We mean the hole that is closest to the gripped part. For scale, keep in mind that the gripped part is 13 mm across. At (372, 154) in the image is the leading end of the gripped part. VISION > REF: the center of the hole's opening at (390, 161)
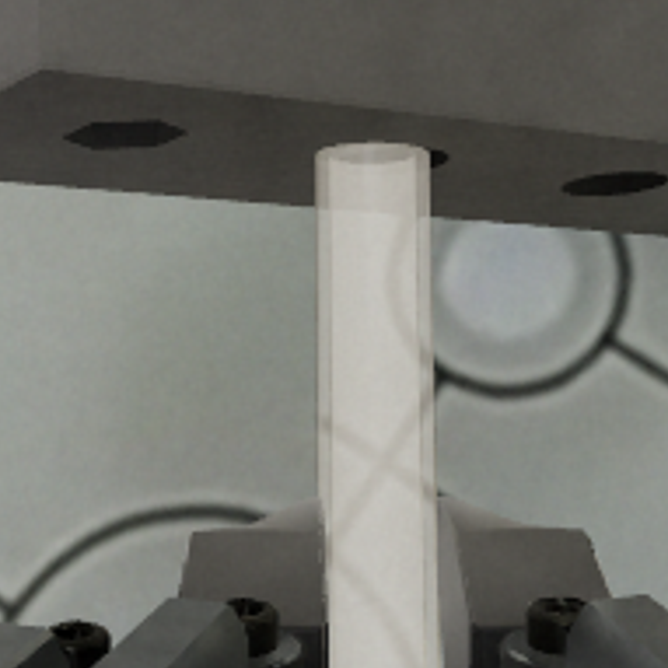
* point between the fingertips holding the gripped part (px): (376, 509)
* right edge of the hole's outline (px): (450, 157)
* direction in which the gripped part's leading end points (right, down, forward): [-0.01, -0.95, 0.32]
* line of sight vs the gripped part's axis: 78 degrees
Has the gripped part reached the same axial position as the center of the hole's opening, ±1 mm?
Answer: yes
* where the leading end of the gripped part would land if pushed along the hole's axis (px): (371, 150)
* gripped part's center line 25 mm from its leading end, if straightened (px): (388, 377)
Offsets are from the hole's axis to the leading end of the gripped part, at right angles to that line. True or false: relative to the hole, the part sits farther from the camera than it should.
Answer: False
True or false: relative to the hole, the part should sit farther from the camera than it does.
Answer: True
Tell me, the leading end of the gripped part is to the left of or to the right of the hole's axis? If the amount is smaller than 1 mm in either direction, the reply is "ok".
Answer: left
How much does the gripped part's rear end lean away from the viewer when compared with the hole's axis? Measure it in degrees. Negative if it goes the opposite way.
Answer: 1
